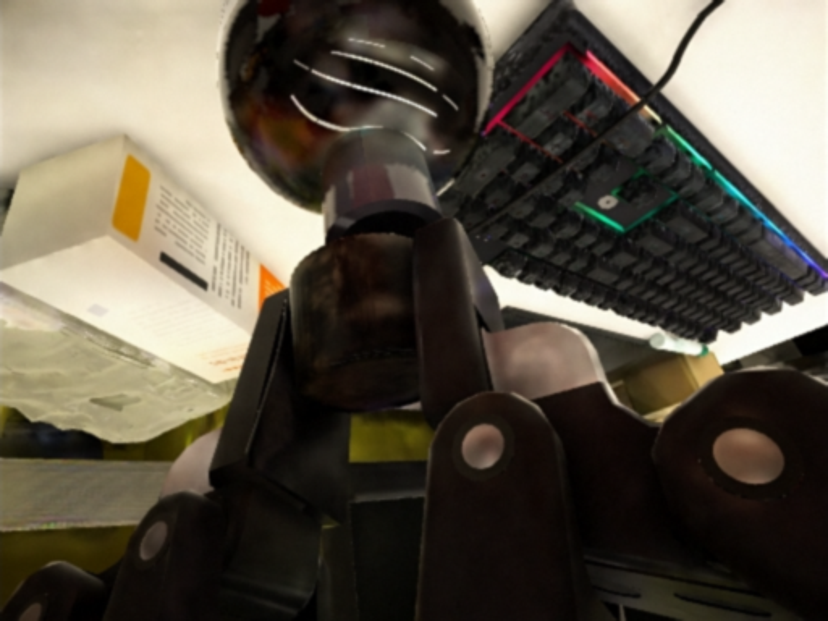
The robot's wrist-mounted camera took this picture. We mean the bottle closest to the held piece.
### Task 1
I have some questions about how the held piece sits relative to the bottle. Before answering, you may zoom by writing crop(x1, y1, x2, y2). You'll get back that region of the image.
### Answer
crop(200, 160, 520, 480)
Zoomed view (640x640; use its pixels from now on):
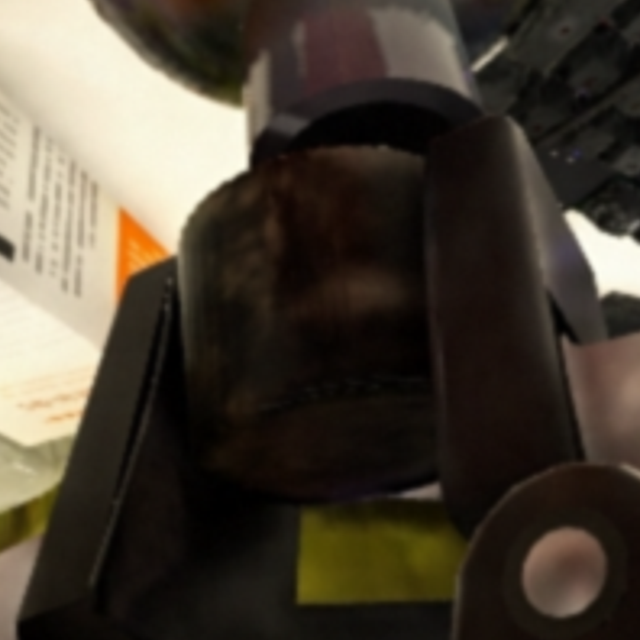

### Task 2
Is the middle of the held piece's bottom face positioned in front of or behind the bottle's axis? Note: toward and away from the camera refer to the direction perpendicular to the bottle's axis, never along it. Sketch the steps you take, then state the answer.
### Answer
Leading end at (332, 241), bottle at (371, 163)
Gap along the axis ≈ 5.9 mm
Pushed straight on, it lands at (324, 188)
Its miss has a component of 17.0 px away from the viewer
Scale that way ≈ 6.55 px/mm
Offset = 17.0 / 6.55 = 2.6 mm
Answer: Behind

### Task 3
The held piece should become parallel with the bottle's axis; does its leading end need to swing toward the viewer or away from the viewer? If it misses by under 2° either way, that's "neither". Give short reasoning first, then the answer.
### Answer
If it were straight, the held piece would be seen about 57° from end-on
It's seen about 57° from end-on
Its back end leans 57 - 57 = 0°
Answer: neither

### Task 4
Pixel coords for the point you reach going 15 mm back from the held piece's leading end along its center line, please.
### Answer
(354, 392)

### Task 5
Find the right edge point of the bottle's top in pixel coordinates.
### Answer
(493, 145)

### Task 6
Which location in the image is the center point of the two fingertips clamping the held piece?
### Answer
(355, 262)

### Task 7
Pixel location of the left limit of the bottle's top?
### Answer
(248, 182)

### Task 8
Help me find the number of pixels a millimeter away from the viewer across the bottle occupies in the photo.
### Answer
6.7

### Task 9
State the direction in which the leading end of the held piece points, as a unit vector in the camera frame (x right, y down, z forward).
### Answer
[-0.17, -0.86, 0.48]

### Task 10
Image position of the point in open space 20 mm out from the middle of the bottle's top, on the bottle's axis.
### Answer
(407, 362)

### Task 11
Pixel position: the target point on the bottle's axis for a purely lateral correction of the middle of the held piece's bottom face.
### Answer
(381, 217)
